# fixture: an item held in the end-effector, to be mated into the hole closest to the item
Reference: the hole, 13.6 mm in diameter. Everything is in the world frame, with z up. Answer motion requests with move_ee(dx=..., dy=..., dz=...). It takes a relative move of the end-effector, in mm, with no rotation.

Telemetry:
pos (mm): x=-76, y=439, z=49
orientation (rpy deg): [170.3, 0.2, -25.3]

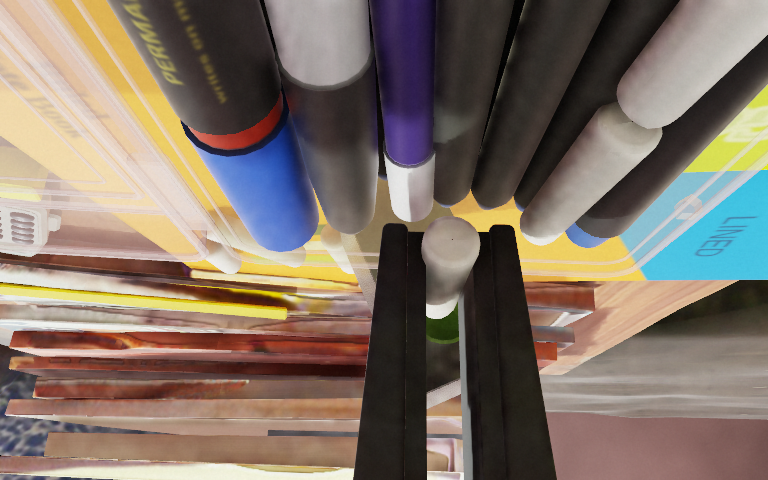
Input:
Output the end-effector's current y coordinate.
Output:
439 mm
